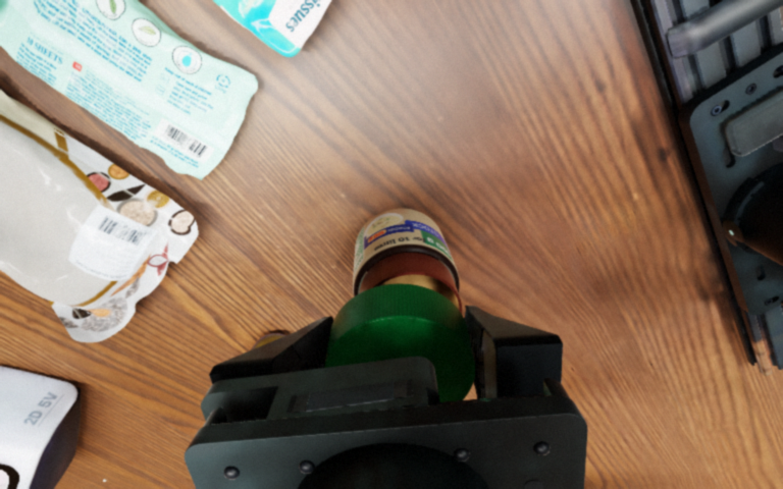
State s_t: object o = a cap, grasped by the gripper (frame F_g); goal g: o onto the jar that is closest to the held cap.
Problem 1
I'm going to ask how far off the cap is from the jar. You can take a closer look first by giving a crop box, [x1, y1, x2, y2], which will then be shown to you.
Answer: [250, 190, 540, 480]
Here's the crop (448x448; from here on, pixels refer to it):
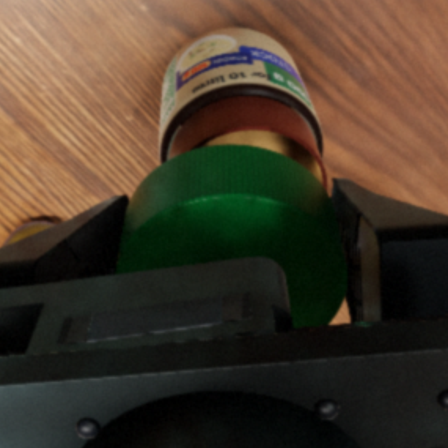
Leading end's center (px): (230, 231)
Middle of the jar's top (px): (248, 192)
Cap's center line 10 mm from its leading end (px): (230, 254)
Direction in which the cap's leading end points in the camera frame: [0.00, -0.48, 0.88]
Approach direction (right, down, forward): [-0.07, -0.48, 0.87]
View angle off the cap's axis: 42 degrees
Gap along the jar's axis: 29 mm
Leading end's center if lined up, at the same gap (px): (258, 250)
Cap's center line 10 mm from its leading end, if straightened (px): (232, 254)
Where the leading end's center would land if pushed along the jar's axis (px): (223, 175)
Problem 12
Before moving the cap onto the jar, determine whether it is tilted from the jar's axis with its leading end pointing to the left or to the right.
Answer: Right
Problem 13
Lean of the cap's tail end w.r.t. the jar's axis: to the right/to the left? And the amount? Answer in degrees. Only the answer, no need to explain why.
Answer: Left, 4 degrees
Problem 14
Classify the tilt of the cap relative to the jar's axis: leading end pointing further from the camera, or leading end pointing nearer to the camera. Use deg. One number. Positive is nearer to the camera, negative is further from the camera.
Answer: -1
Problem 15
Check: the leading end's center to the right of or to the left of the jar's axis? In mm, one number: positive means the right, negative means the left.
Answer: -8
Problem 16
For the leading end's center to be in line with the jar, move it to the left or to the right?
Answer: Right
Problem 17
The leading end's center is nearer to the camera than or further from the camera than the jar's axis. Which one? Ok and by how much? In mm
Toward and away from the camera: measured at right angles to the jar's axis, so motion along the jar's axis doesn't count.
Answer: Nearer, 10 mm
